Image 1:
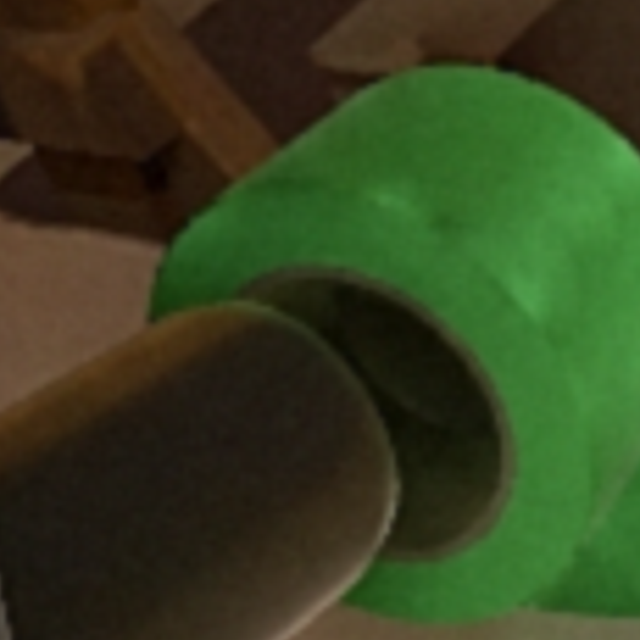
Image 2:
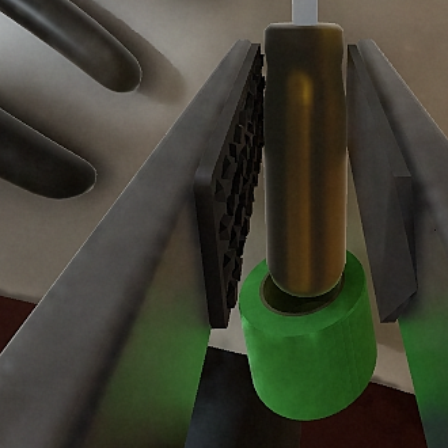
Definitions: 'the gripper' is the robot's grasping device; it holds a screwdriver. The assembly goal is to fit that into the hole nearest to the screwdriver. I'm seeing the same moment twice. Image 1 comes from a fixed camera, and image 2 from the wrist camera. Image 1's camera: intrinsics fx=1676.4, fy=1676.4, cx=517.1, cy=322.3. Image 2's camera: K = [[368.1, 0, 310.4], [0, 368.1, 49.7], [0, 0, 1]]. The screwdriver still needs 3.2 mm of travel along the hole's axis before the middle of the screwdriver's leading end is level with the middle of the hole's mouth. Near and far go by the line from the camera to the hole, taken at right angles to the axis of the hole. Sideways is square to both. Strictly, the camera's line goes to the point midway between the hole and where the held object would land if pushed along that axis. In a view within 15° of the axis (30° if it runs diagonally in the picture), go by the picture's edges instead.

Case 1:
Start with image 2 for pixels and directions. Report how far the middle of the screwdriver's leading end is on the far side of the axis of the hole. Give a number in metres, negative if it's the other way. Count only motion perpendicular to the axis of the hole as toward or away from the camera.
-0.0022
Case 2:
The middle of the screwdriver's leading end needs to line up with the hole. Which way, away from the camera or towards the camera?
Away
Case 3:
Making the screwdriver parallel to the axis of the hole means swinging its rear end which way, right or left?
Left
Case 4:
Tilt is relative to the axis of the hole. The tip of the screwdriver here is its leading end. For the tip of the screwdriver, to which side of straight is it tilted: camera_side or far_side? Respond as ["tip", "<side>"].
["tip", "far_side"]
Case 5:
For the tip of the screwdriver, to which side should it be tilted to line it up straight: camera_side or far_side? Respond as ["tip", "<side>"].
["tip", "camera_side"]
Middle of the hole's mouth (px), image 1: x=357, y=418
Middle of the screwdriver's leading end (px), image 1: x=301, y=418
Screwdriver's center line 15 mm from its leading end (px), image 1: x=131, y=537
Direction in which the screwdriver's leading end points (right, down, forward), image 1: [0.57, -0.42, 0.71]
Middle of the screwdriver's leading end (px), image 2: x=306, y=274
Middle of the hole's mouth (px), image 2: x=301, y=281
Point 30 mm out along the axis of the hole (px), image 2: x=283, y=173
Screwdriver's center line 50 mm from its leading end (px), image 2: x=304, y=87
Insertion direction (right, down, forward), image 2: [0.16, 0.98, 0.09]
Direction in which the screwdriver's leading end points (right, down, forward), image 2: [0.01, 0.99, 0.16]
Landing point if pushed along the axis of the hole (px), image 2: x=308, y=286
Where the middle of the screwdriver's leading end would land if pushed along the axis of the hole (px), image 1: x=326, y=394
